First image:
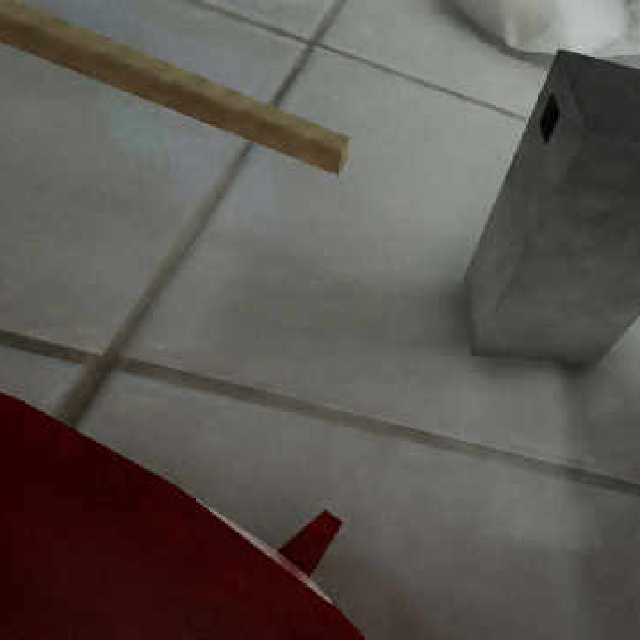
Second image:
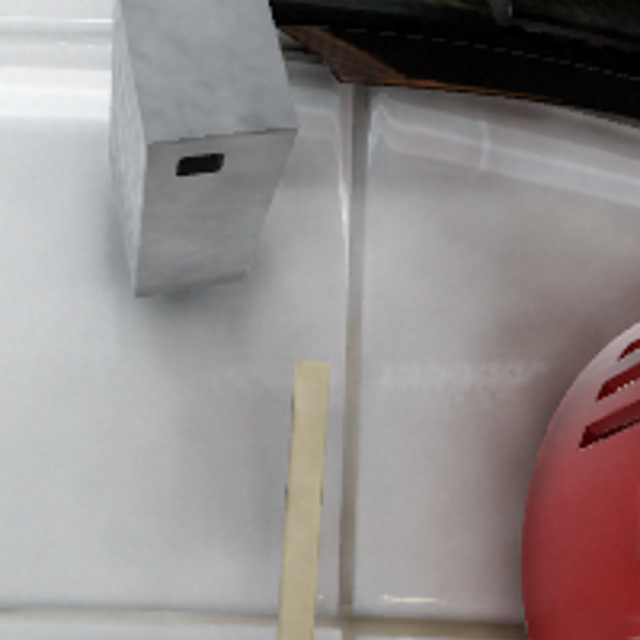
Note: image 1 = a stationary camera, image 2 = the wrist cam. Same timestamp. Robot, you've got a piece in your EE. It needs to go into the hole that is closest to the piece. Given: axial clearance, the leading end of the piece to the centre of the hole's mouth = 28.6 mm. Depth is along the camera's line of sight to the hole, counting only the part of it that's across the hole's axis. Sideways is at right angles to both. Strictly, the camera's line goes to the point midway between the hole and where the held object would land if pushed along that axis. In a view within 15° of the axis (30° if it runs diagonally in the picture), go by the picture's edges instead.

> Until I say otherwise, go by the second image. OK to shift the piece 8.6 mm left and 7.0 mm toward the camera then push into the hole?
Not yet. Tilt the piece's back end 15° right and 7° away from the camera, pivoting on its leading end. Twist it 11° clockwise, as seen from its back end. Then make that move, and guide it straight in.
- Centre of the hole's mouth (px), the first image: (549, 118)
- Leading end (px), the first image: (344, 156)
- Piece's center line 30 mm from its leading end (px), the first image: (95, 56)
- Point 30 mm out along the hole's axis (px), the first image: (338, 73)
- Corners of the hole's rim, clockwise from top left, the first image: (552, 90), (560, 115), (545, 147), (538, 122)
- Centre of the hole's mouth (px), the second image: (200, 164)
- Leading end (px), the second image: (312, 365)
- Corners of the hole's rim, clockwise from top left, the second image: (178, 158), (225, 152), (220, 171), (175, 177)
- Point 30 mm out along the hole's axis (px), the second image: (244, 376)
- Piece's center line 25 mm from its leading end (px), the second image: (300, 554)
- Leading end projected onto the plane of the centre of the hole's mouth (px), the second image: (269, 173)
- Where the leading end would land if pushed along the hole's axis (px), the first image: (547, 191)
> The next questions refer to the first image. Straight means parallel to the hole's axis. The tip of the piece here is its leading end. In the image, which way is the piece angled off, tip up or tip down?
Tip down
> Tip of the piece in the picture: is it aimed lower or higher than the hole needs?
lower
